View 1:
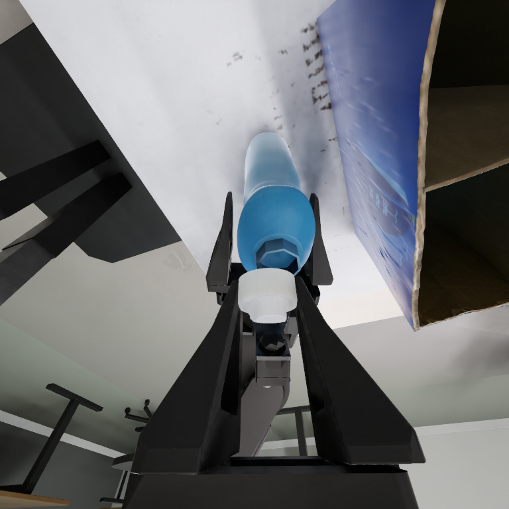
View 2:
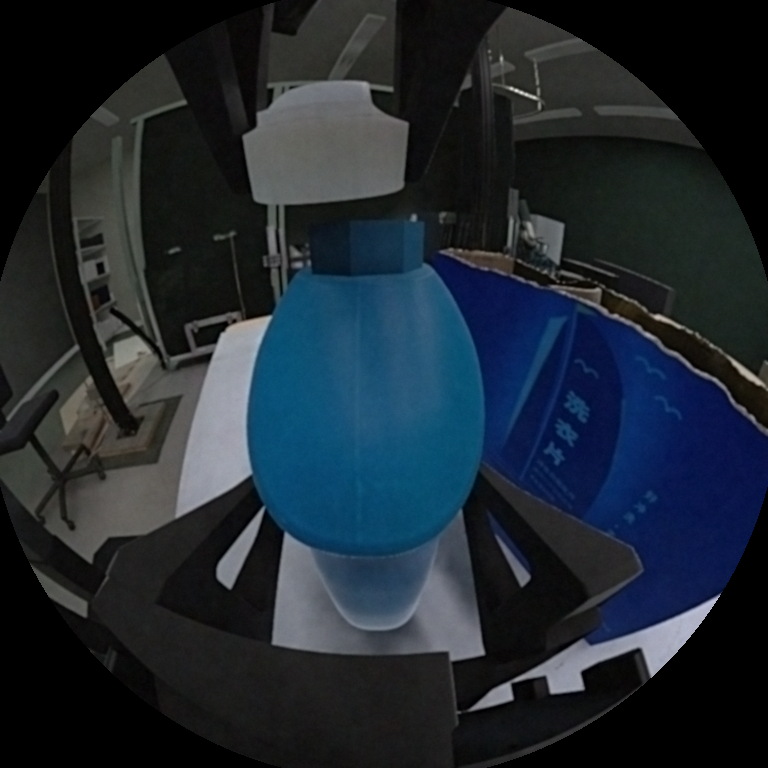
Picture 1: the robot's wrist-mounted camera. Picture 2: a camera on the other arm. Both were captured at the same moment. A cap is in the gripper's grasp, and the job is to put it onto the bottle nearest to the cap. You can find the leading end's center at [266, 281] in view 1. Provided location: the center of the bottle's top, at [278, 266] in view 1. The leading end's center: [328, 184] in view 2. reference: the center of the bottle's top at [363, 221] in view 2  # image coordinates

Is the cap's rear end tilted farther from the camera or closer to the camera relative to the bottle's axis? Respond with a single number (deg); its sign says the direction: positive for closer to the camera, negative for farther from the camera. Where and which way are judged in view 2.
+20
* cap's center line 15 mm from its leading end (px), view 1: [268, 307]
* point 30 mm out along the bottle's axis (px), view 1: [283, 308]
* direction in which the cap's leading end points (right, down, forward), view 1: [-0.02, -0.85, 0.52]
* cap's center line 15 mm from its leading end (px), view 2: [326, 118]
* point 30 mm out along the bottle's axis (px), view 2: [362, 103]
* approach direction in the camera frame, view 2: [0.00, 0.84, 0.55]
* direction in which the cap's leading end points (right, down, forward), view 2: [-0.04, 0.59, 0.81]
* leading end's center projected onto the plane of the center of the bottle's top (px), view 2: [329, 222]
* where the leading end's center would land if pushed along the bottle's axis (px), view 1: [266, 270]
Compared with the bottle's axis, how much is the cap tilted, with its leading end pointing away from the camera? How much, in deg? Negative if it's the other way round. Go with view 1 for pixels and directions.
-20
